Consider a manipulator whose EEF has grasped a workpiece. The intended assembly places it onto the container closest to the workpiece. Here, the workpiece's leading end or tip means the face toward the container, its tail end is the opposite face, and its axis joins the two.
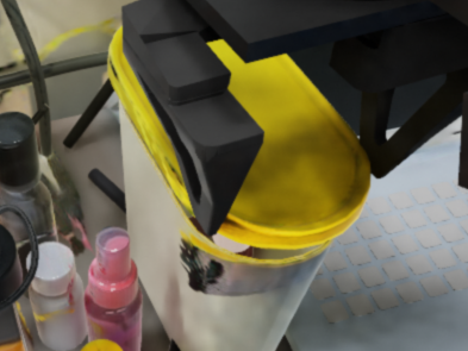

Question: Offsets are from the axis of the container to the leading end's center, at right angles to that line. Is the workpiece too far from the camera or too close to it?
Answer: Too close to the camera, by 8.4 mm.
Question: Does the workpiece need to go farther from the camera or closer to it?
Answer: Farther from the camera, by 8.4 mm.
